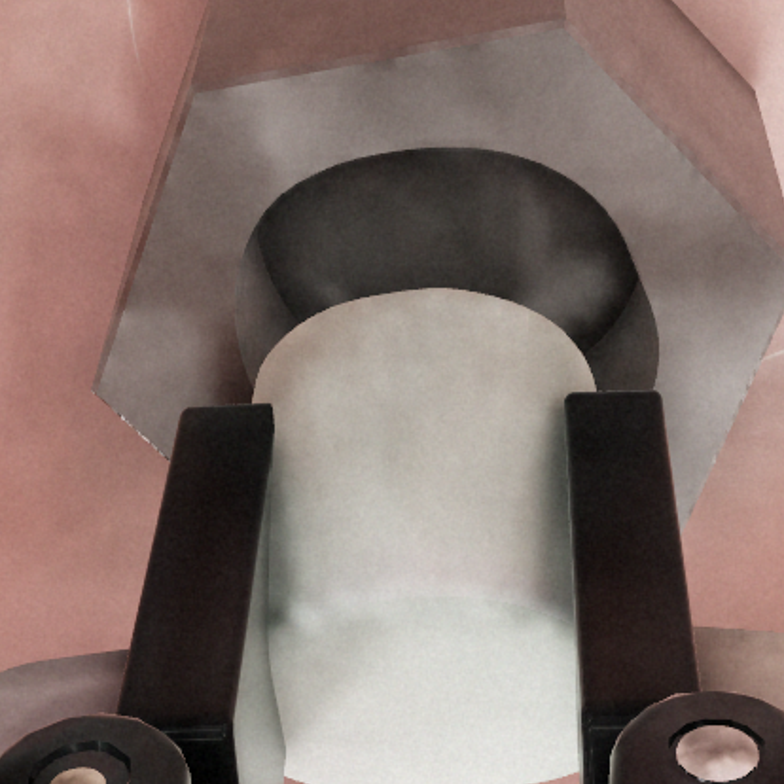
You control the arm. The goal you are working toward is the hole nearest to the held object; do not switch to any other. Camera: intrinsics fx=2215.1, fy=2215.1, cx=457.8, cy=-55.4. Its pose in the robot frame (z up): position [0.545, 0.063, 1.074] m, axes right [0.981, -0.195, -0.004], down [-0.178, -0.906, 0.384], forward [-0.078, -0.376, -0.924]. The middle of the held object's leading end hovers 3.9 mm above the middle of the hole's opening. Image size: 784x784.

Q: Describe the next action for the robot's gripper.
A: Tilt the held object's tail end 18.9° to the near side, pivoting on its leading end. Move the held object 2 mm to the near side. Then guide it straight in.
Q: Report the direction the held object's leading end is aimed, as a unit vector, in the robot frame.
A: [0.05, 0.32, -0.95]
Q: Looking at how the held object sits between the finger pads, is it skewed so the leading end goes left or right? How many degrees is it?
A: 0.2° left
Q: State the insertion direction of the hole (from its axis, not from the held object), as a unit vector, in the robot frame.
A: [0.00, 0.00, -1.00]
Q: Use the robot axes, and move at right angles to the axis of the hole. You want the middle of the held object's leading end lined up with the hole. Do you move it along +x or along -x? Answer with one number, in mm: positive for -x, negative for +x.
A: -1
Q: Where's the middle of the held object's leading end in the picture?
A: [430, 387]
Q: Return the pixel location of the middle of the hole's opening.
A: [442, 335]
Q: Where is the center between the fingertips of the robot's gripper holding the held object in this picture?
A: [427, 506]
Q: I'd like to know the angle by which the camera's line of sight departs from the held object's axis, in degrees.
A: 52.7
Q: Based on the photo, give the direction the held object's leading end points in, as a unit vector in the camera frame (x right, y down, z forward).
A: [-0.01, -0.66, 0.75]
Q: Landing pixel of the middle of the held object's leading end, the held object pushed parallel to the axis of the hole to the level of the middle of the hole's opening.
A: [430, 360]
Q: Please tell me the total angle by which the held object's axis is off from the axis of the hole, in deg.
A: 18.9
